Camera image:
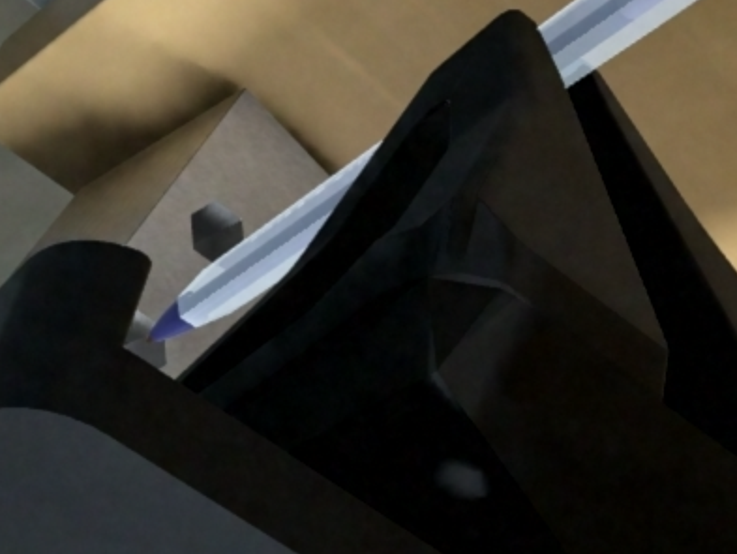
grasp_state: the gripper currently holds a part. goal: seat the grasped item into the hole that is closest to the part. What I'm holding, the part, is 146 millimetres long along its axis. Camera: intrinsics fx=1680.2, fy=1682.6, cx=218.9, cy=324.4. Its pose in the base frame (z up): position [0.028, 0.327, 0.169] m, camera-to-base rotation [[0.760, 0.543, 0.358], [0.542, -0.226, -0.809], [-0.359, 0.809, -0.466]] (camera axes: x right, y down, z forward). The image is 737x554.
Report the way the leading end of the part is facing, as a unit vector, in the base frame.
[0.06, -0.99, 0.12]
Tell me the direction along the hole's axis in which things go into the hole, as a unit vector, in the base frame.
[0.00, -1.00, 0.00]
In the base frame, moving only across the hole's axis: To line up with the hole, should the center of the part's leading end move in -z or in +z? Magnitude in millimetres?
2 mm -z
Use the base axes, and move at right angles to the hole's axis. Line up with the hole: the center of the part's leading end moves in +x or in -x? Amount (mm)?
1 mm +x
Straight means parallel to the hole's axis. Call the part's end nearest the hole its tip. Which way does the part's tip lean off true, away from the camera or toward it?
Toward
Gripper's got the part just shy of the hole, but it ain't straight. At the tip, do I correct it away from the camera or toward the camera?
Away
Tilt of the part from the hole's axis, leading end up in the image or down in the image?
Down
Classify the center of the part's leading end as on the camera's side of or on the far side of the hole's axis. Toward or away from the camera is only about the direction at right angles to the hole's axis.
Camera's side
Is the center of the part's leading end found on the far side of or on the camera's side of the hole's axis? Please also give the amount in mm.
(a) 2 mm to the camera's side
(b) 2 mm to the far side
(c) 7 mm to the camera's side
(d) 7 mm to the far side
a
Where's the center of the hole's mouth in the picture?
(137, 344)
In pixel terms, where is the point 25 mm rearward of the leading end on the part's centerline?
(238, 277)
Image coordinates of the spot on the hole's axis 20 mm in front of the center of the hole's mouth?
(206, 315)
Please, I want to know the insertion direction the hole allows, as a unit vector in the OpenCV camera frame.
[-0.54, 0.23, 0.81]
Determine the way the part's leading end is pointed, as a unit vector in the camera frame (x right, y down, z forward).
[-0.53, 0.35, 0.77]
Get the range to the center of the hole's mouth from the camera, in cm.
25.9 cm
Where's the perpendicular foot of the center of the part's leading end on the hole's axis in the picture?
(159, 335)
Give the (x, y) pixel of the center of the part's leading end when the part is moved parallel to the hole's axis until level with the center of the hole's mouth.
(126, 349)
